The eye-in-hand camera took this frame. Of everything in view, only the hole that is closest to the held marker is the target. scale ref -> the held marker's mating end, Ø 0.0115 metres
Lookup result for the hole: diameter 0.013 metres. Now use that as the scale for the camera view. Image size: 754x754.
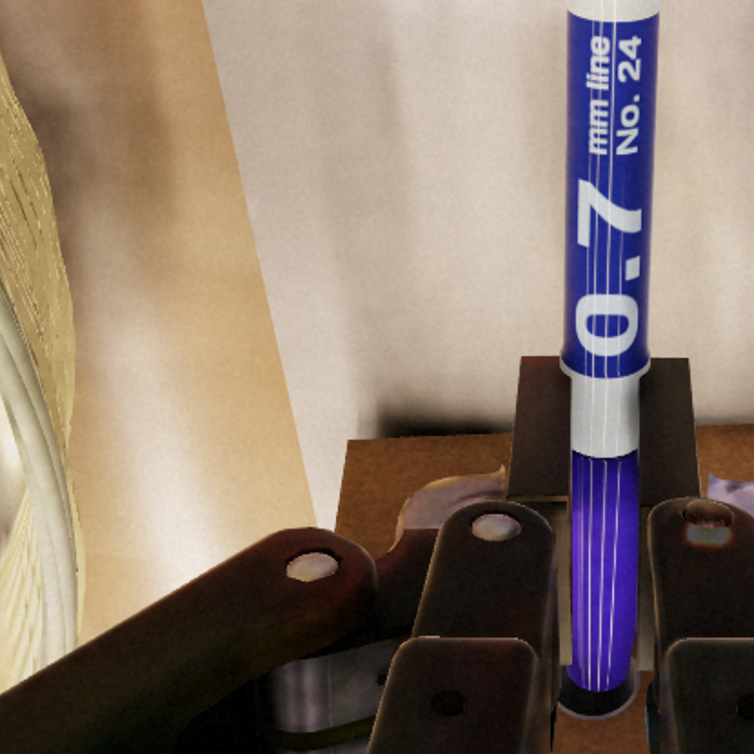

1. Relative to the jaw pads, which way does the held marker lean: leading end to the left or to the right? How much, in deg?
1° left

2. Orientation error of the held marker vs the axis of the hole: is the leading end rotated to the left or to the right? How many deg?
1° left

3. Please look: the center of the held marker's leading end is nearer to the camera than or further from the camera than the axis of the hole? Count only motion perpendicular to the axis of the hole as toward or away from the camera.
further

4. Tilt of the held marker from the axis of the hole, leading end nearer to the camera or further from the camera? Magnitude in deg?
6° nearer

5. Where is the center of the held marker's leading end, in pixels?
[598, 666]

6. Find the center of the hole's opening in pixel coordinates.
[592, 677]

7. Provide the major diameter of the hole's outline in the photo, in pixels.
87

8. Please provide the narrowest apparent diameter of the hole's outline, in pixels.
75

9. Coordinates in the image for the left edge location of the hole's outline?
[549, 677]

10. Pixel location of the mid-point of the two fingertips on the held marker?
[602, 423]

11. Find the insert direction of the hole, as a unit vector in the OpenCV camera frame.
[-0.01, 0.86, 0.51]

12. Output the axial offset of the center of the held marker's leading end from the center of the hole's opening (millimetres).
1.5

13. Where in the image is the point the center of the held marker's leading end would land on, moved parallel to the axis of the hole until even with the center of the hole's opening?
[597, 672]

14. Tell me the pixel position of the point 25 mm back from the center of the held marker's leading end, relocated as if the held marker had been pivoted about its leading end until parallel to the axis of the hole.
[599, 550]
